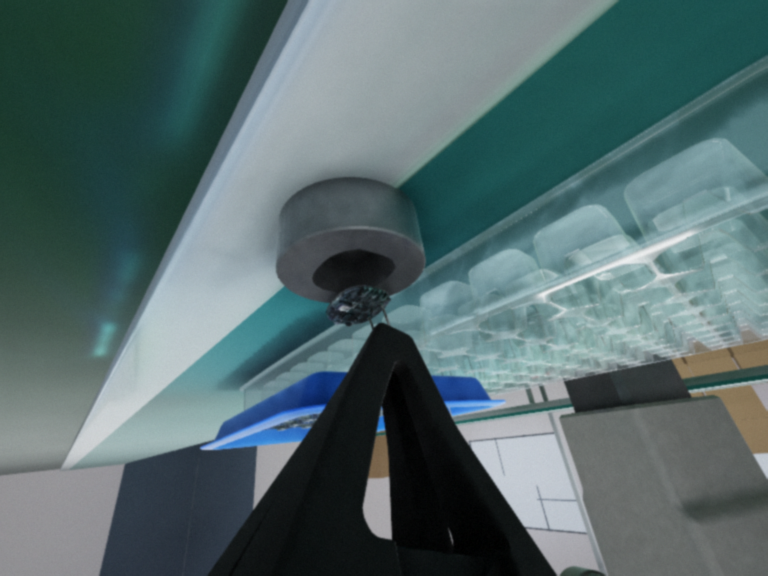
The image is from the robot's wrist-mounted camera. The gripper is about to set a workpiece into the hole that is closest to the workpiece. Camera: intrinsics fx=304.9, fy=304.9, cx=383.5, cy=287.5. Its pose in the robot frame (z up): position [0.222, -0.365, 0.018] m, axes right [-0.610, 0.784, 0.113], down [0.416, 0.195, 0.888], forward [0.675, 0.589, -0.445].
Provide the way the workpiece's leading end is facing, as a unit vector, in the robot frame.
[0.17, 0.01, -0.99]

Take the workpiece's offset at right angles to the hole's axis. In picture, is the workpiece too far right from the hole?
Yes

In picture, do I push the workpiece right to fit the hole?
No

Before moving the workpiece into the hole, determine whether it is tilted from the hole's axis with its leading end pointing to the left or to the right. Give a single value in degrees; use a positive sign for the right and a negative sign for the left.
-5

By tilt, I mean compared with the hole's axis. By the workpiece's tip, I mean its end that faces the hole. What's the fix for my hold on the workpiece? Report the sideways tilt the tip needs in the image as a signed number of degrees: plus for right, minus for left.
5°

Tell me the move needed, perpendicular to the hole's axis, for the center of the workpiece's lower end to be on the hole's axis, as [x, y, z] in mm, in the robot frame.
[-15.7, -11.9, 0.0]

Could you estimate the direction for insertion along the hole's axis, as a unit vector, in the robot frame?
[0.00, 0.00, -1.00]

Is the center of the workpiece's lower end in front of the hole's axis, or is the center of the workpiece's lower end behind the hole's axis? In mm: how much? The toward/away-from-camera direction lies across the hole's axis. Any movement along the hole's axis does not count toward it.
behind, 19.7 mm

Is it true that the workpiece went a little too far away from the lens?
Yes

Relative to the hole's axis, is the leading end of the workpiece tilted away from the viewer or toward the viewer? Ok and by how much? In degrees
away, 8 degrees

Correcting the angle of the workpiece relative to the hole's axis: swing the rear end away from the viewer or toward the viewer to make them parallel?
away

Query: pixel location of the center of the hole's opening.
(353, 274)

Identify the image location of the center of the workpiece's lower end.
(357, 305)

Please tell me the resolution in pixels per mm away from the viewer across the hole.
1.6

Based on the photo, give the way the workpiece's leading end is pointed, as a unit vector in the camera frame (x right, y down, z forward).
[-0.20, -0.80, 0.56]

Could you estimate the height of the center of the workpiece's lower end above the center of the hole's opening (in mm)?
2.0 mm

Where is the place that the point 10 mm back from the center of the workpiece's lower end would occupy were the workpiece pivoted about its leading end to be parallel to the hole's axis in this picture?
(359, 331)

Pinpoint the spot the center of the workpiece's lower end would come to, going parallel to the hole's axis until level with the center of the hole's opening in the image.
(357, 300)

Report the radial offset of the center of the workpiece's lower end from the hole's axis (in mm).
19.7 mm
